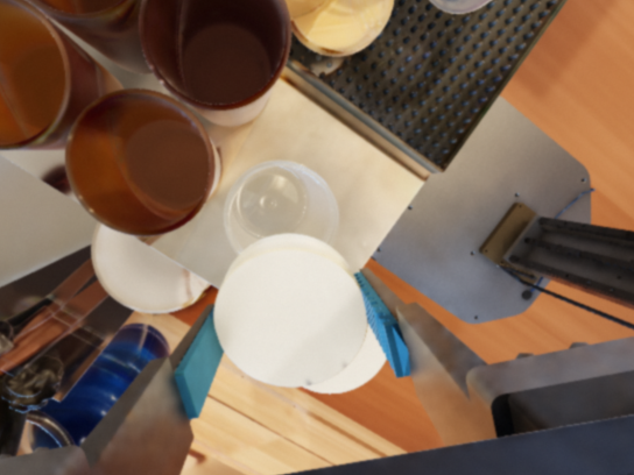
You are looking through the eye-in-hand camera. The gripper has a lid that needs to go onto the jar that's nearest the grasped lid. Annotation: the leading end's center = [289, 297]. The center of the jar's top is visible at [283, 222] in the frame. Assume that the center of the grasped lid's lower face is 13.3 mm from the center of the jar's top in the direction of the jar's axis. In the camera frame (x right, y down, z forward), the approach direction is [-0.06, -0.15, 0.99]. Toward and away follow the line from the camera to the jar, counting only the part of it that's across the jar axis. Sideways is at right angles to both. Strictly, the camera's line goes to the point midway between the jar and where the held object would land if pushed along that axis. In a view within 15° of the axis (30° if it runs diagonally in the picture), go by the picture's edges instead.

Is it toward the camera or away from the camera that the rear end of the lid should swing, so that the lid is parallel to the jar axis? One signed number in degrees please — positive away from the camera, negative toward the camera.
-1
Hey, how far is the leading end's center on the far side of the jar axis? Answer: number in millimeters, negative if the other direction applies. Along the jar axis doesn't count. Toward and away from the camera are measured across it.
30.7
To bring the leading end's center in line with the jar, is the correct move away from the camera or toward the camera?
toward
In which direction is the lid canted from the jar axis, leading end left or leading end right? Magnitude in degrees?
right, 7°
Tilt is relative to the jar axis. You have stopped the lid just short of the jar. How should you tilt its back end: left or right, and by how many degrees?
Right, 7°
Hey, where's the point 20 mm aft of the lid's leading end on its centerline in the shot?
[290, 321]
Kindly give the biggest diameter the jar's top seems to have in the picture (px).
114 px
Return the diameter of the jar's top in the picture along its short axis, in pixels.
110 px
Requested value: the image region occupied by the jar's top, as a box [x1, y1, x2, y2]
[226, 164, 339, 277]
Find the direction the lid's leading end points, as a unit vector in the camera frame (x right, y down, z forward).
[0.05, -0.21, 0.98]
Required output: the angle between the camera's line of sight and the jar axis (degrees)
12°
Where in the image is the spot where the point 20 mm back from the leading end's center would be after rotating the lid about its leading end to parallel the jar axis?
[295, 318]
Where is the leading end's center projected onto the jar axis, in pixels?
[286, 227]
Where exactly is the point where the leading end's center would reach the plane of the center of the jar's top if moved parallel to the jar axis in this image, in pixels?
[285, 286]
